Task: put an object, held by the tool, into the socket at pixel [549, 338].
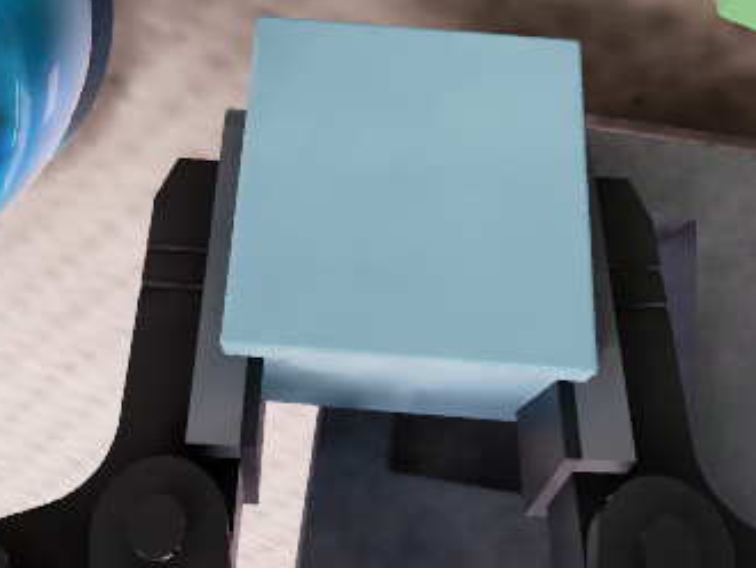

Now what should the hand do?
Tilt the object's back end 3° toward the bottom of the picture, pivoting on its leading end. Roll it 5° clockwise, as seen from its back end. Shift the object 20.6 mm right and 8.2 mm toward the bottom of the picture. Then slide it straight in.

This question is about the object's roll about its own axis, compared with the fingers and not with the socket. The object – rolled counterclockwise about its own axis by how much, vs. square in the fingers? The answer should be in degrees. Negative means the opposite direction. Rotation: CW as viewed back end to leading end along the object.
-2
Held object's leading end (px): (388, 266)
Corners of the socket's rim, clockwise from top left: (420, 175), (696, 219), (696, 524), (385, 470)
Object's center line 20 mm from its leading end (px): (404, 224)
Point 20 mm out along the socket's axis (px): (582, 315)

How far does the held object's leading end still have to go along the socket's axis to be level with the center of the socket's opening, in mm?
Hard to tell when looking along the axis: roughly 1 to 17 mm. A side view would help.
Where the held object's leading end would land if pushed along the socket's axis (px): (386, 271)
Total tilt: 3°
